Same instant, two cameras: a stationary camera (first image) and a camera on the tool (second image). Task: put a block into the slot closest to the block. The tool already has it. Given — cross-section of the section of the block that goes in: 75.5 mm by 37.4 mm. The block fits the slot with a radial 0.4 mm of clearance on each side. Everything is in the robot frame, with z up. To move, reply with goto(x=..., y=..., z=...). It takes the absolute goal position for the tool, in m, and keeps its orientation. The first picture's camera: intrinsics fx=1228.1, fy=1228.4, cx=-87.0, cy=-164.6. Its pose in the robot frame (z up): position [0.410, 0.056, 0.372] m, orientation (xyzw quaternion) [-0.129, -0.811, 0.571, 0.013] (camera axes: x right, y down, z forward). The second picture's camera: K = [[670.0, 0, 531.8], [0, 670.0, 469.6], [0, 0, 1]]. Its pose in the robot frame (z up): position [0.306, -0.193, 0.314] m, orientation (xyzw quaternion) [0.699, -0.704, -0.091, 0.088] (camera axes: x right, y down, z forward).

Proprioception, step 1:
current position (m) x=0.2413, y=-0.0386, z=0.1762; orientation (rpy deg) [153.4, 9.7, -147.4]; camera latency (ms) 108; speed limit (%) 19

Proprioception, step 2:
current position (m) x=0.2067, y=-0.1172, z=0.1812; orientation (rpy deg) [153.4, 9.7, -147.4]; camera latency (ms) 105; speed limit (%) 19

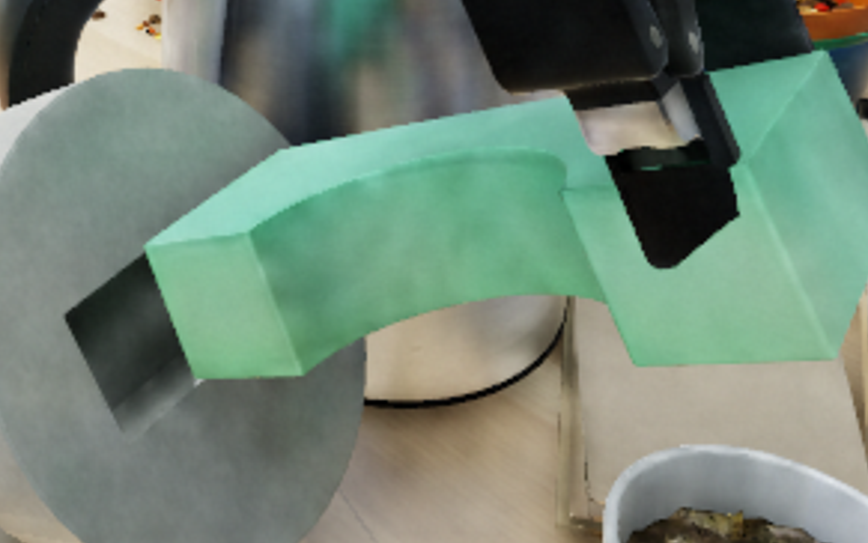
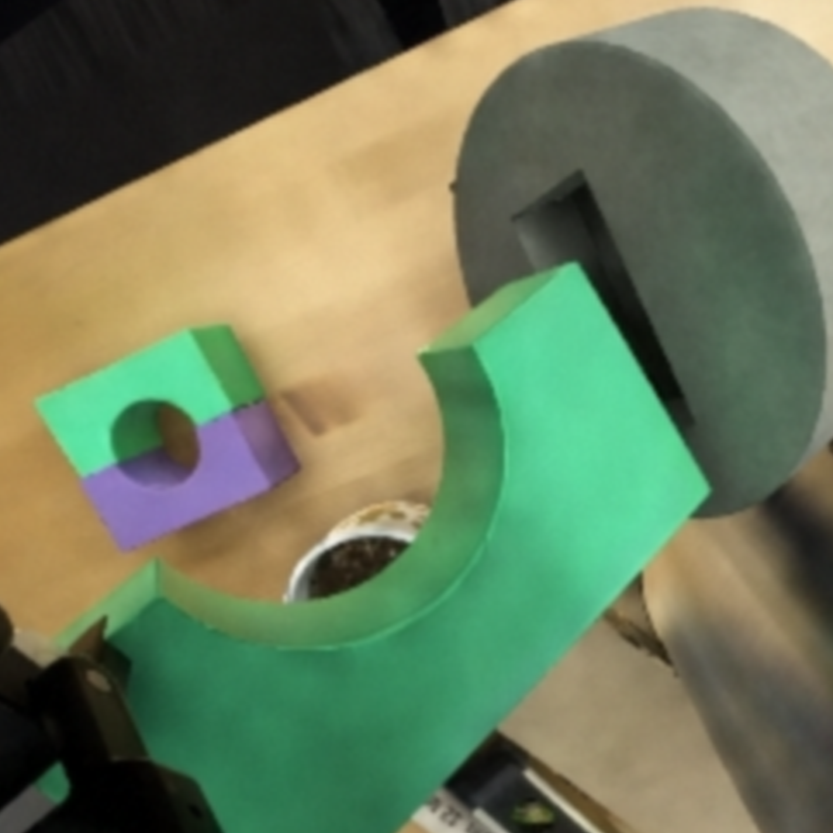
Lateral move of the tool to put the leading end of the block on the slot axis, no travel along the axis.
goto(x=0.2210, y=-0.1069, z=0.1769)
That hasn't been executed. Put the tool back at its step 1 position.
goto(x=0.2413, y=-0.0386, z=0.1762)
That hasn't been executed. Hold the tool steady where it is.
goto(x=0.2067, y=-0.1172, z=0.1812)
